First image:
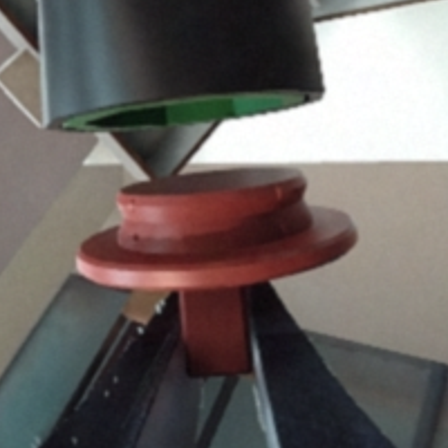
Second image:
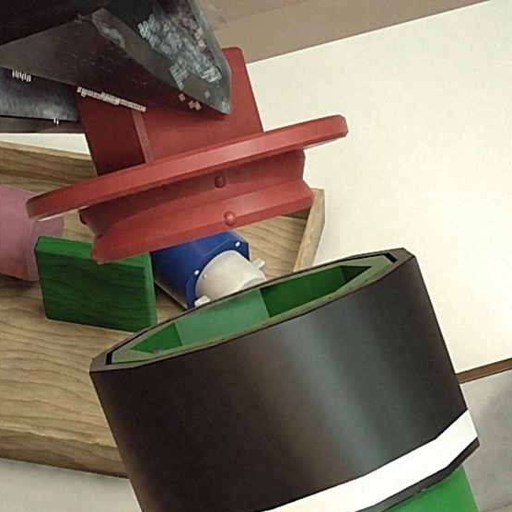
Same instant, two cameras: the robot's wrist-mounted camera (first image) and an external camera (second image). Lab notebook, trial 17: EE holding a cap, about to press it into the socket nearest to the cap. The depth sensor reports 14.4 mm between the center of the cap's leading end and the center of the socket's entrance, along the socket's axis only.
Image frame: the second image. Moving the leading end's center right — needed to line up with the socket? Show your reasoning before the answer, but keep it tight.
Leading end at (206, 234), socket at (250, 307)
Gap along the axis ≈ 14.4 mm
Pushed straight in, it lands at (234, 311)
Its miss has a component of 17.0 px left
Scale that way ≈ 5.65 px/mm
Offset = 17.0 / 5.65 = 3.0 mm
So: yes
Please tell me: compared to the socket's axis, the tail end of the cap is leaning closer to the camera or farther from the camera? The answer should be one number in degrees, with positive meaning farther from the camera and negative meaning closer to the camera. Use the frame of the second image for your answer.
4
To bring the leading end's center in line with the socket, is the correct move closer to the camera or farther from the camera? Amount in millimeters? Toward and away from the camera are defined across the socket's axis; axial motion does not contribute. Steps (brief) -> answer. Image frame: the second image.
The second image: leading end at (206, 234), socket at (250, 307)
The first image: leading end at (211, 179), socket at (186, 114)
Let g be the gap along the axis, d the offset away from the second image's camera, and s the offset to the right in the second image
s ≈ -3.0 mm
In the second image it looks 14.6 mm out along the axis: 0.99 g + 0.13 d = 14.6
In the first image it looks 3.7 mm across the axis (right is positive): 0.63 d - 0.78 s = 3.7
Solving: g = 14.5 mm, d = 2.2 mm
So: 2.2 mm closer
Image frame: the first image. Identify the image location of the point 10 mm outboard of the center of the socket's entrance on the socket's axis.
(191, 160)
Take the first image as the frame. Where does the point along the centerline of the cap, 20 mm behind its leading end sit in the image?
(220, 278)
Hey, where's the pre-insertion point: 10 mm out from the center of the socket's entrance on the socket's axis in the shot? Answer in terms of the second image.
(231, 254)
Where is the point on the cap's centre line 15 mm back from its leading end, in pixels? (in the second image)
(182, 151)
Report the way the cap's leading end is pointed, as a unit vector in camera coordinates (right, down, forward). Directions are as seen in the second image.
[0.26, 0.95, 0.14]
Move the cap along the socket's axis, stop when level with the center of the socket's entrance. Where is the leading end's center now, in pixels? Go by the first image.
(203, 112)
